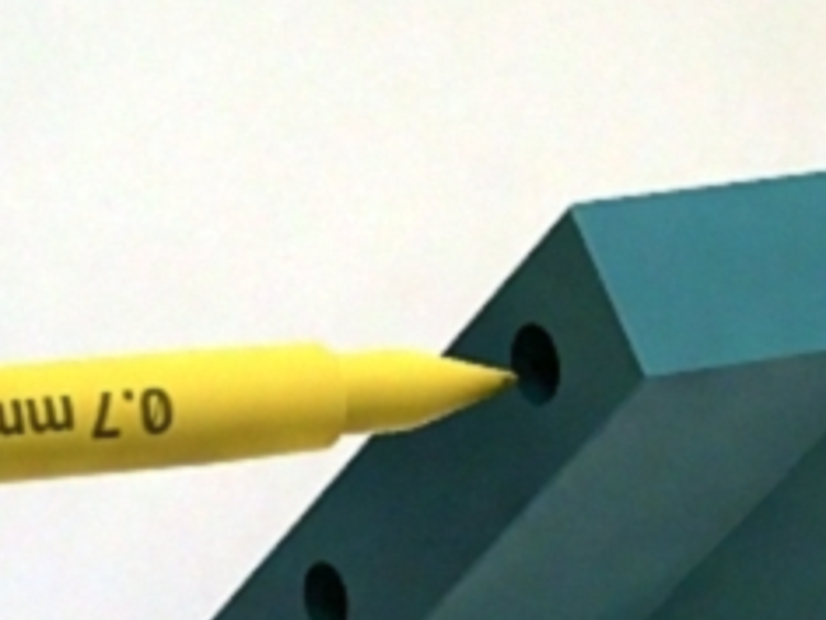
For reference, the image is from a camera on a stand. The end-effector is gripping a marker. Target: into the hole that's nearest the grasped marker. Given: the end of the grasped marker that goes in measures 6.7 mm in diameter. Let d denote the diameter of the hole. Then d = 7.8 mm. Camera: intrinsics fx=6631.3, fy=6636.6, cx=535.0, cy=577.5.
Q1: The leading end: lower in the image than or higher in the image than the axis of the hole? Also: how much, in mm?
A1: lower, 1.1 mm
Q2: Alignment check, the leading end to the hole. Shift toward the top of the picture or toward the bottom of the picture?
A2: up
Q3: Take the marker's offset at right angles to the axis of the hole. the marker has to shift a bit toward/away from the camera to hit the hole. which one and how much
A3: toward, 1.2 mm
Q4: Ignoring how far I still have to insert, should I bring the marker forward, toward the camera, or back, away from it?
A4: I should bring it forward.
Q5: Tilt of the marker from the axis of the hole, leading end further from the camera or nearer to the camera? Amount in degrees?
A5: nearer, 1 degree
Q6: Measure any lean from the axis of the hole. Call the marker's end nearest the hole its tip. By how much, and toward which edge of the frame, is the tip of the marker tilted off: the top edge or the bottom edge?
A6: 3° toward the bottom edge
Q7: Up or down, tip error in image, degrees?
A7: Down 3°
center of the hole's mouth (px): (535, 364)
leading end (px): (516, 379)
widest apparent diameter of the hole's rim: 83 px
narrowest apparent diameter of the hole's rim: 48 px
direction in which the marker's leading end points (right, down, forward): [0.83, -0.09, 0.55]
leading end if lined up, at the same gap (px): (522, 366)
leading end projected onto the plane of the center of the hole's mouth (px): (529, 377)
